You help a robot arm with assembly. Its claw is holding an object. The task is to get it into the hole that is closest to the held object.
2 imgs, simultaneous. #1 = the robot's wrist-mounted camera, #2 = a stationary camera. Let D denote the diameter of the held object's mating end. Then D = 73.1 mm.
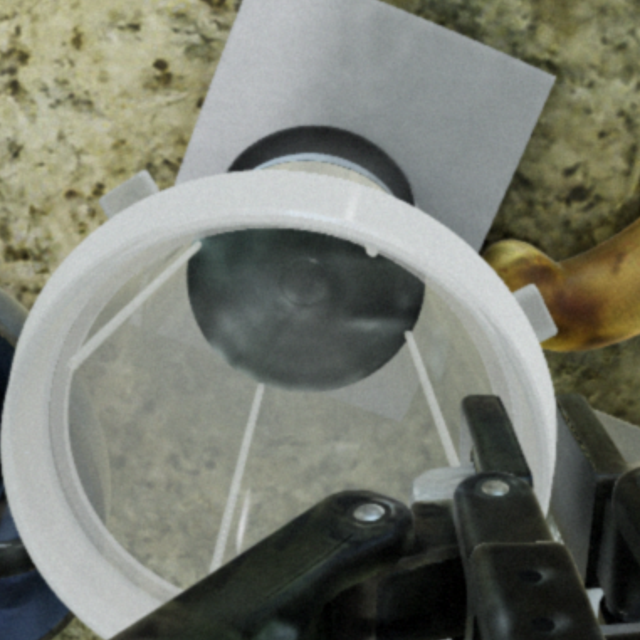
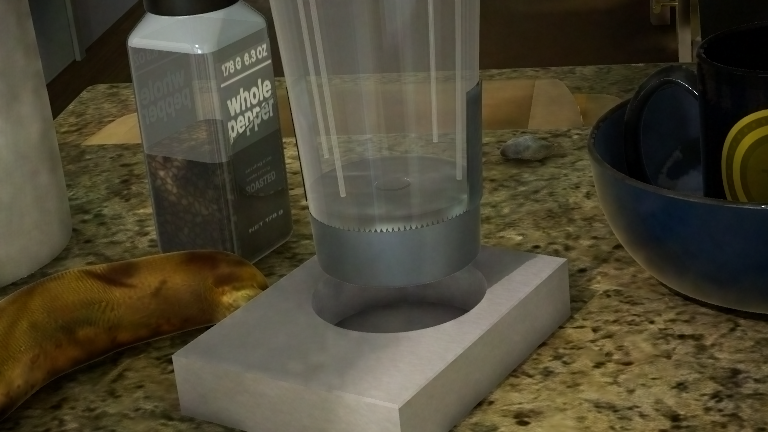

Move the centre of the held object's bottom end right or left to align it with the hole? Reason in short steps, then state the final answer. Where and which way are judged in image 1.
Leading end at (309, 255), hole at (313, 232)
Gap along the axis ≈ 15.8 mm
Pushed straight in, it lands at (311, 245)
Its miss has a component of 2.3 px left
Scale that way ≈ 2.8 px/mm
Offset = 2.3 / 2.8 = 0.8 mm
Final answer: right
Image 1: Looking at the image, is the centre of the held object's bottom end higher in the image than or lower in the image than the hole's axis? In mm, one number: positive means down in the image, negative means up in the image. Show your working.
Leading end at (309, 255), hole at (313, 232)
Gap along the axis ≈ 15.8 mm
Pushed straight in, it lands at (311, 245)
Its miss has a component of 12.8 px down in the image
Scale that way ≈ 2.73 px/mm
Offset = 12.8 / 2.73 = 4.7 mm
Final answer: 4.7
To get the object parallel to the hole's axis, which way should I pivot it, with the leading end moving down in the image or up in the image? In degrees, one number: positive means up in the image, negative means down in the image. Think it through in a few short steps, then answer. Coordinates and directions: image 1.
Leading end at (309, 255)
50 mm back along its center line: (302, 299)
If it were straight, that would be at (303, 297)
The difference has a component of 2.6 px down in the image
At about 3.35 px/mm, that's 2.6 / 3.35 = 0.8 mm
Its rear end leans asin(0.8 / 50) = 1° that way, so its leading end points up in the image
Final answer: -1
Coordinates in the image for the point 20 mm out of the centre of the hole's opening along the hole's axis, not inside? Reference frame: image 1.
(311, 244)
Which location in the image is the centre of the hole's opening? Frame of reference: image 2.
(398, 291)
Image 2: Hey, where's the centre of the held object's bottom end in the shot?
(399, 254)
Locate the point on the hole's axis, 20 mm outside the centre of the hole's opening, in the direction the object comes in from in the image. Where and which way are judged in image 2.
(394, 250)
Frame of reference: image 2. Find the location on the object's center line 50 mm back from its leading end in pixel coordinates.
(389, 145)
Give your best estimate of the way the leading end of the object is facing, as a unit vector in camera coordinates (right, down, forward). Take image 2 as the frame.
[0.09, 0.92, 0.38]
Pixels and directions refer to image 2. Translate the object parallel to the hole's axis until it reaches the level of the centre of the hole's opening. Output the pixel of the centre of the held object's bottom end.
(402, 287)
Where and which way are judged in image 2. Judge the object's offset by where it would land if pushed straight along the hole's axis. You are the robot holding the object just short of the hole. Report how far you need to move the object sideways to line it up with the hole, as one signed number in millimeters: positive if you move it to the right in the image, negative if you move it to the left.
-1.8 mm
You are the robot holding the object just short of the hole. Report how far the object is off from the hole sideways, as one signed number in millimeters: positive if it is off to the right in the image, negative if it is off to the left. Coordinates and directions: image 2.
+1.8 mm
